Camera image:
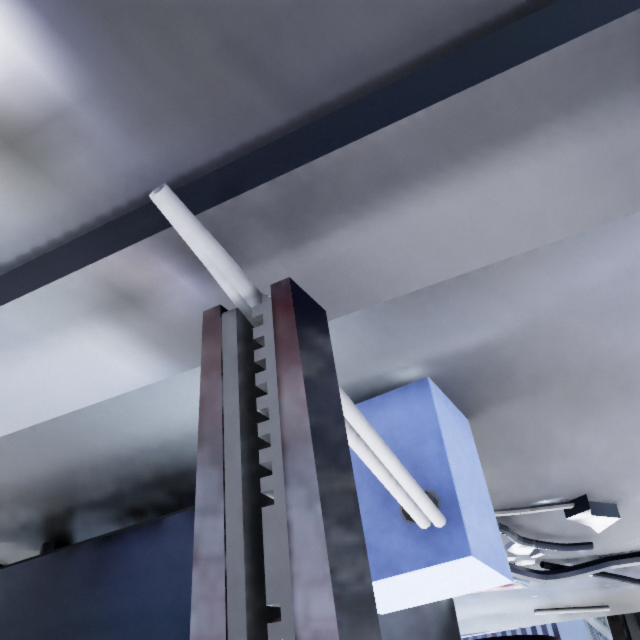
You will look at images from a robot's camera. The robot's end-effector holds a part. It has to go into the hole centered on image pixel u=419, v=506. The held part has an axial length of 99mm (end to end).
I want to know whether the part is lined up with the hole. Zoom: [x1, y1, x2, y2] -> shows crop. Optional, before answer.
[330, 430, 530, 630]
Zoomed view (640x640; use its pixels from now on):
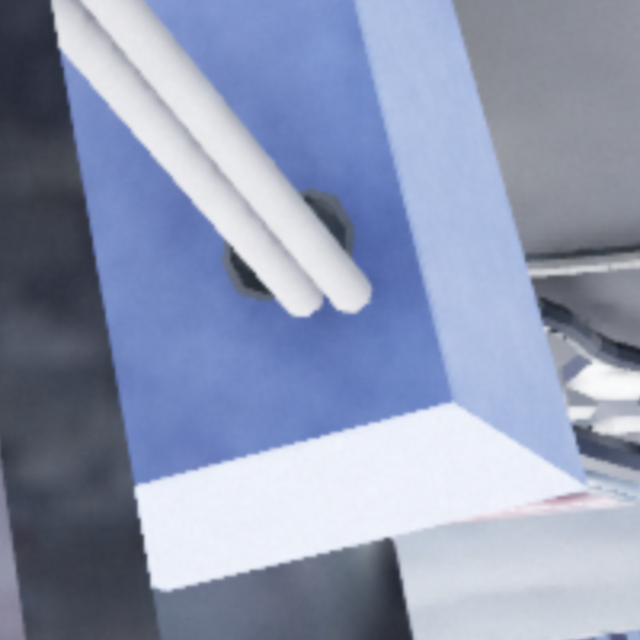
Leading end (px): [331, 298]
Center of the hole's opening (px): [287, 244]
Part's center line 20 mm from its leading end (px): [211, 154]
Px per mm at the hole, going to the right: 12.0
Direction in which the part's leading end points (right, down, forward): [0.50, 0.67, 0.55]
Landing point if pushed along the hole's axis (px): [367, 322]

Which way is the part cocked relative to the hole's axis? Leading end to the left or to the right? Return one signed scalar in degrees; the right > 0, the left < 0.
1

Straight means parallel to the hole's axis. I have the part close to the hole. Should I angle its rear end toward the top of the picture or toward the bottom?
Bottom

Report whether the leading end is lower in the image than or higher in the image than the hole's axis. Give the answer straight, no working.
Lower

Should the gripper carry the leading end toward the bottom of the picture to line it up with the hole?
No
